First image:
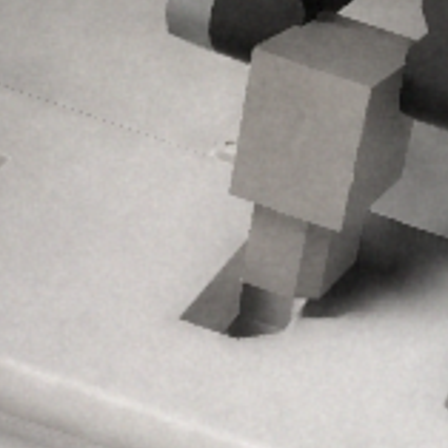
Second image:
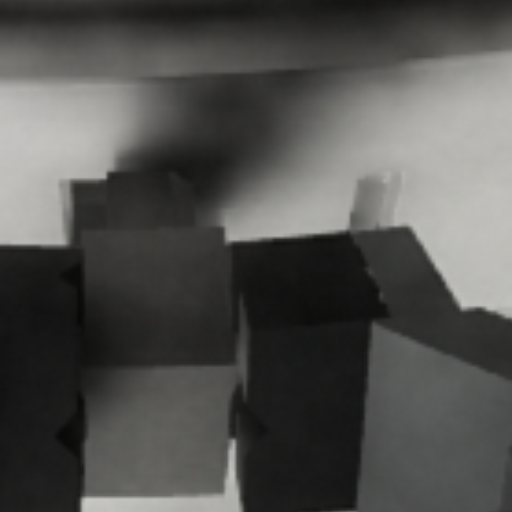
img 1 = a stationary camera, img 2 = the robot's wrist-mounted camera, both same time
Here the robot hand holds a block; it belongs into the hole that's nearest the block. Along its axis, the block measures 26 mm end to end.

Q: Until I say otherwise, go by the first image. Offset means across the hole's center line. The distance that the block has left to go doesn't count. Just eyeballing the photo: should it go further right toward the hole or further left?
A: It should go further left.
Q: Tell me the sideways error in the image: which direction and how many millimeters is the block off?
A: Right, 5 mm
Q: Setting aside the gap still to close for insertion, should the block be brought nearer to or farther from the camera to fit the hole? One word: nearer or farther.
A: nearer
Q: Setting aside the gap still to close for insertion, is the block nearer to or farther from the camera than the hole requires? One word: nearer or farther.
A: farther
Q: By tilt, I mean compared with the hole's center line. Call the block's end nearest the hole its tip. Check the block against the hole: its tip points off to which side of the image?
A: Left
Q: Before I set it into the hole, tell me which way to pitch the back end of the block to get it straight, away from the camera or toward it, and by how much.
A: Toward the camera by 9.1°
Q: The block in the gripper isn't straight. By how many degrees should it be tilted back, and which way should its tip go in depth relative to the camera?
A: 9.1°, tip away from the camera
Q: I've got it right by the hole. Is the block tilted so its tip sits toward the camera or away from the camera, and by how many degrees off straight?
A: Tip toward the camera, 9.1°
